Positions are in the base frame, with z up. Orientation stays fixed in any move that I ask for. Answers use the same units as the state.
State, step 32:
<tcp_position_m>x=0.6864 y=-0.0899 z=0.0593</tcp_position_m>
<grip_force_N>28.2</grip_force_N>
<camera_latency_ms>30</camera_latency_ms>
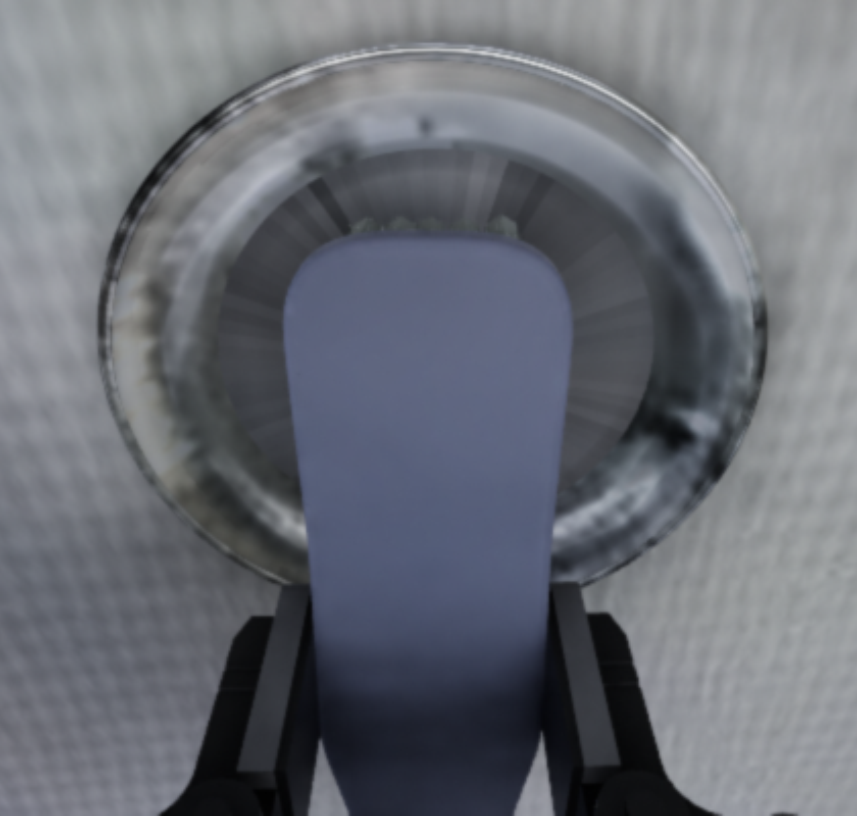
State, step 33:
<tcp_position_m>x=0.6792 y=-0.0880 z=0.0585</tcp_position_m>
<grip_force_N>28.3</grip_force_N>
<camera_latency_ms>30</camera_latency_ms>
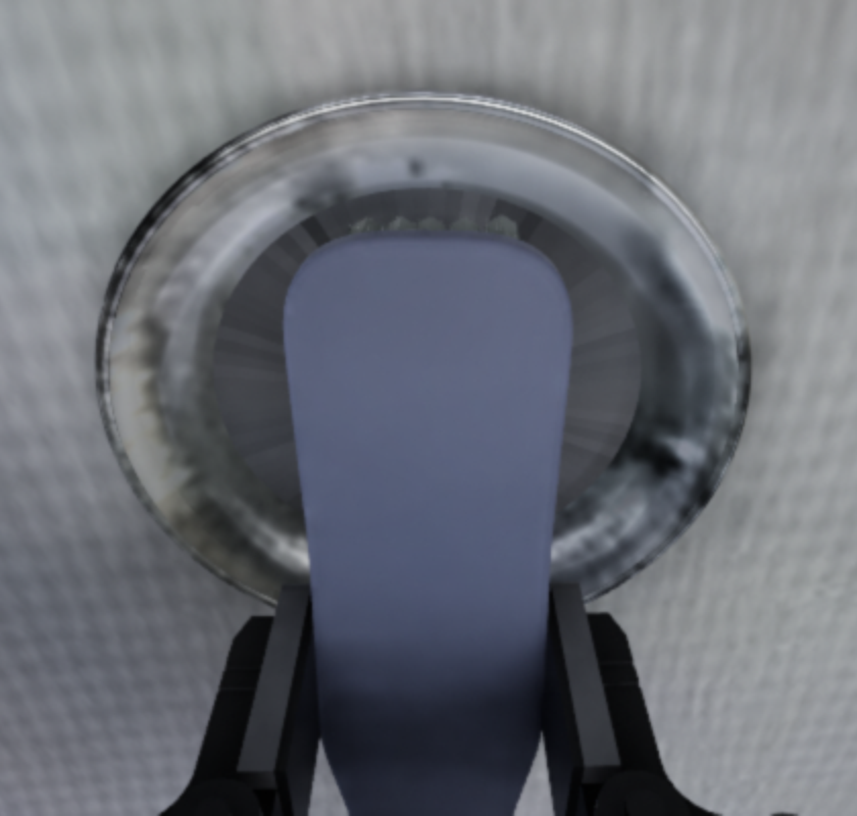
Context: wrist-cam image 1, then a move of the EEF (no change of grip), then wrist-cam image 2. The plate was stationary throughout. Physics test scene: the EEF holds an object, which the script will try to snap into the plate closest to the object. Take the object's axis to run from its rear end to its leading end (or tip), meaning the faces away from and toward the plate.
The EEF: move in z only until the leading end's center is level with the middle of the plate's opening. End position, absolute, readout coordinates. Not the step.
x=0.6792 y=-0.0880 z=0.0408
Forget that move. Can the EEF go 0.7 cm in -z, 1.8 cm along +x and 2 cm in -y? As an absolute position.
x=0.6972 y=-0.1080 z=0.0515
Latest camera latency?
30 ms
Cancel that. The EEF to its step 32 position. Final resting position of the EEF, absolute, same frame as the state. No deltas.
x=0.6864 y=-0.0899 z=0.0593
